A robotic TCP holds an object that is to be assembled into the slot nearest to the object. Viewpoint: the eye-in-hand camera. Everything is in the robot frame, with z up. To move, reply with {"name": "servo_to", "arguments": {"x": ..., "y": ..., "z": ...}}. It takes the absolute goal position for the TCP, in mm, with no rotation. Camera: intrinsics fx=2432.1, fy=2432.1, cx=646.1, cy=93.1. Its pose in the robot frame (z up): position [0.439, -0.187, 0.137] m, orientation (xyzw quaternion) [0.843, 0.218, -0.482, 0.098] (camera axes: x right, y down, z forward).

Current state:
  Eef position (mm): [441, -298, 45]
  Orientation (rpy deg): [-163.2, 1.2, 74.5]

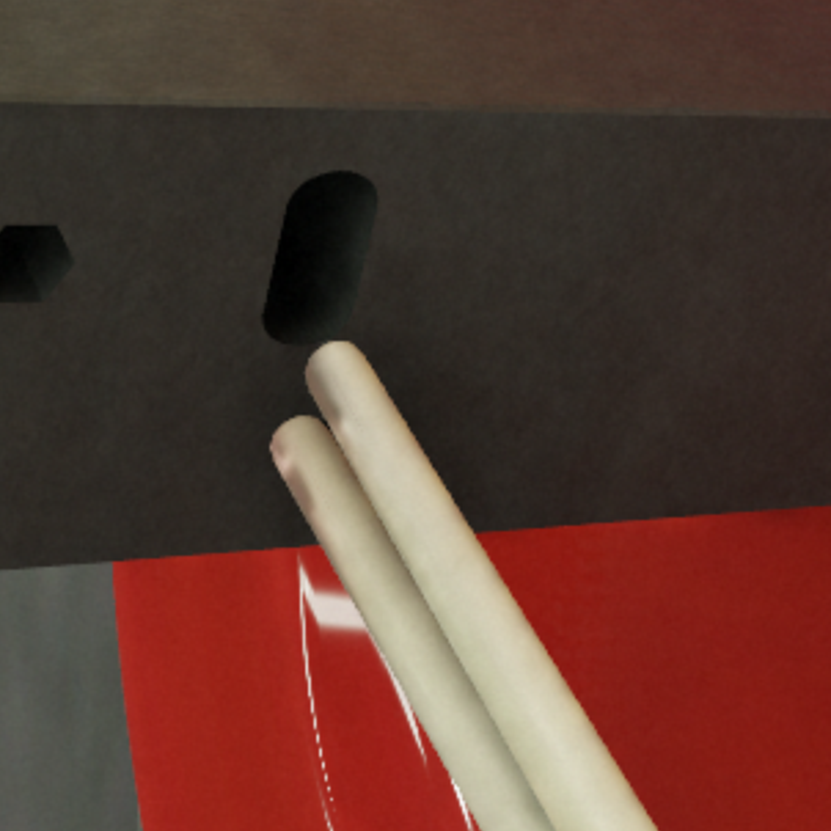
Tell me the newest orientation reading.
[-163.2, 1.2, 74.5]

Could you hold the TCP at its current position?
{"name": "servo_to", "arguments": {"x": 441, "y": -298, "z": 45}}
